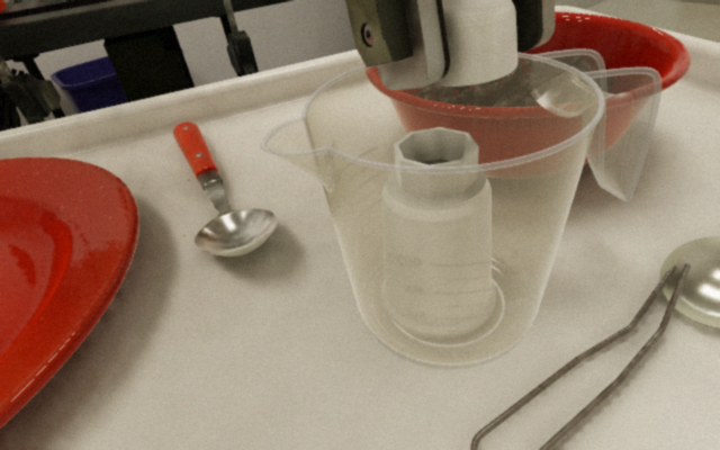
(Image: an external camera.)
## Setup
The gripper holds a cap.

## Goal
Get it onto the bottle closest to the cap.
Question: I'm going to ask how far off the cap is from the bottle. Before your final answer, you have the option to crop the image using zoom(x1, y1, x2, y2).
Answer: zoom(320, 0, 610, 290)
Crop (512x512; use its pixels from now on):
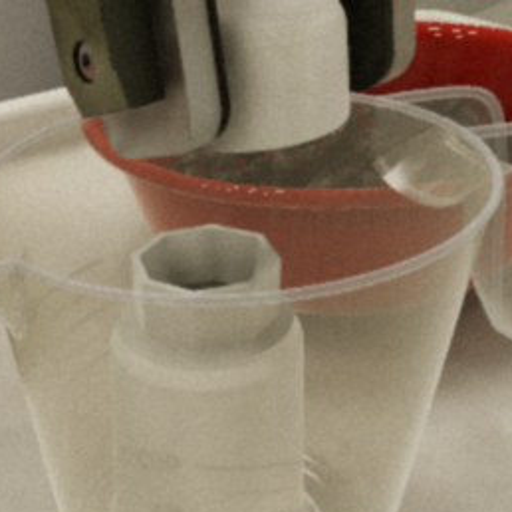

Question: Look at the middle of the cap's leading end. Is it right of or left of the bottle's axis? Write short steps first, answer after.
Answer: Leading end at [238, 113], bottle at [203, 257]
Gap along the axis ≈ 26.3 mm
Pushed straight on, it lands at [237, 266]
Its miss has a component of 33.2 px right
Scale that way ≈ 5.81 px/mm
Offset = 33.2 / 5.81 = 5.7 mm
Answer: Right

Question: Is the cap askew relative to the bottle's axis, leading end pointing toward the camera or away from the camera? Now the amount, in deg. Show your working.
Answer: If it were straight, the cap would be seen about 71° from end-on
It's seen about 72° from end-on
Its upper end leans 72 - 71 = 1° away from the camera, so its leading end points toward the camera
Answer: 1 degree toward

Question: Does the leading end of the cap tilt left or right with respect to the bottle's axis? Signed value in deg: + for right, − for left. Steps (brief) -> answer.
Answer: Leading end at [238, 113]
10 mm back along its center line: [240, 44]
If it were straight, that would be at [239, 44]
The difference has a component of 0.2 px right
At about 7.05 px/mm, that's 0.2 / 7.05 = 0.0 mm
Its upper end leans asin(0.0 / 10) = 0° that way
Answer: 0

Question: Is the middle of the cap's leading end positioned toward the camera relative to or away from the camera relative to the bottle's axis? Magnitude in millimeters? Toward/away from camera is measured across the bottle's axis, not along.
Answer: 3.8 mm toward

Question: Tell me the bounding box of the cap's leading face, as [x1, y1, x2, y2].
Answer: [134, 81, 349, 152]

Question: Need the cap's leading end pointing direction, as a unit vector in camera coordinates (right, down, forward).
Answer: [0.11, 0.80, 0.60]

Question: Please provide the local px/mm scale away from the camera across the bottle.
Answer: 2.7
